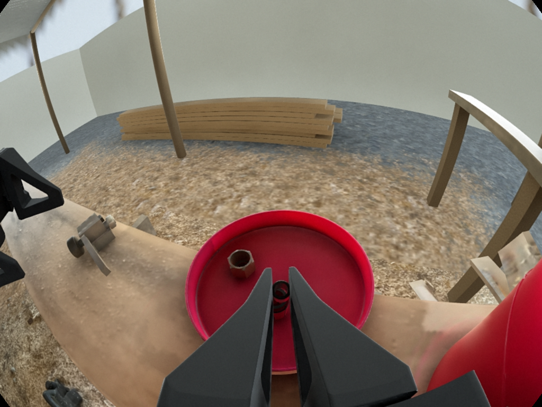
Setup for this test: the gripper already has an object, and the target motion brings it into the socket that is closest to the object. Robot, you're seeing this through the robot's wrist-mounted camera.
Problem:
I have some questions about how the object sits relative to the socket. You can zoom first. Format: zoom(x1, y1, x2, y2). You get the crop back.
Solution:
zoom(230, 240, 330, 340)
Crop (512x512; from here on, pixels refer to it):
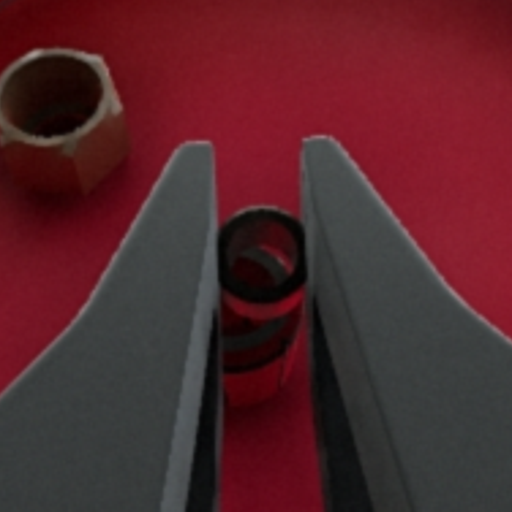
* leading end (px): (261, 275)
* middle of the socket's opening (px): (230, 295)
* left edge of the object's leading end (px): (216, 280)
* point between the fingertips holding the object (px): (258, 188)
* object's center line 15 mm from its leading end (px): (262, 253)
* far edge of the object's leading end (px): (257, 232)
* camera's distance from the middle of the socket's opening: 13.0 cm
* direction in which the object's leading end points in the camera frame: [0.04, 0.51, 0.86]
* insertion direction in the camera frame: [0.07, 0.77, 0.64]
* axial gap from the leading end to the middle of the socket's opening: 5 mm
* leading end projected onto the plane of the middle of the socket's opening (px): (263, 295)
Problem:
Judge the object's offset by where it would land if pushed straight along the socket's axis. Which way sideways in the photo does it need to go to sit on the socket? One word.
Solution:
left
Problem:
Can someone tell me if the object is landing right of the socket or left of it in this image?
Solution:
It's landing right of it.
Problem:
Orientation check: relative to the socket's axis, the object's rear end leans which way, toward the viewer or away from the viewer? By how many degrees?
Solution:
toward, 20°
